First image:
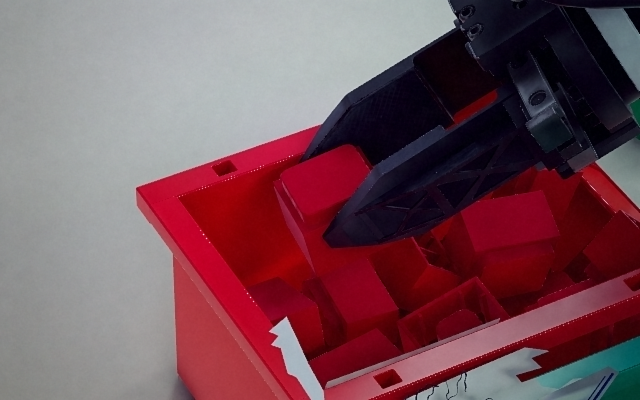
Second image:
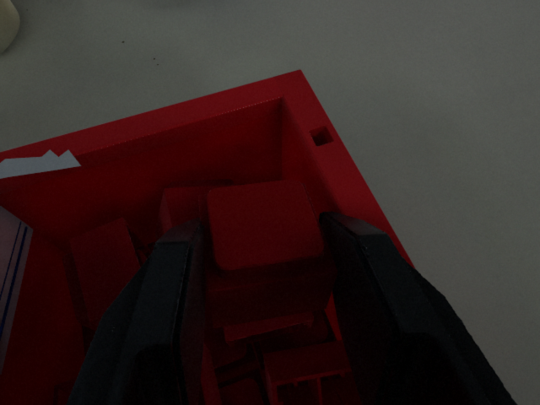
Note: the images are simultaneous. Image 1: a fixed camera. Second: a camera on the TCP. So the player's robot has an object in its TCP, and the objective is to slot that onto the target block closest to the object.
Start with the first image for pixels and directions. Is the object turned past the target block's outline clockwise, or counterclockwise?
clockwise
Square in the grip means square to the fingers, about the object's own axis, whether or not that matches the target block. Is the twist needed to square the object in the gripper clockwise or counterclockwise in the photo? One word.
clockwise
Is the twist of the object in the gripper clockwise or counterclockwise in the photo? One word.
counterclockwise
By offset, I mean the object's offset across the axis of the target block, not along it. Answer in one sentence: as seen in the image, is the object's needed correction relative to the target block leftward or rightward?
Its needed correction is rightward.
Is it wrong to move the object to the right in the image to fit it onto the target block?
No
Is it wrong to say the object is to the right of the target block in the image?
Yes
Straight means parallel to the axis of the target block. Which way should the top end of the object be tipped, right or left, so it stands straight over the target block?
It should be tipped right.
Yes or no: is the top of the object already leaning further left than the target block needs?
yes
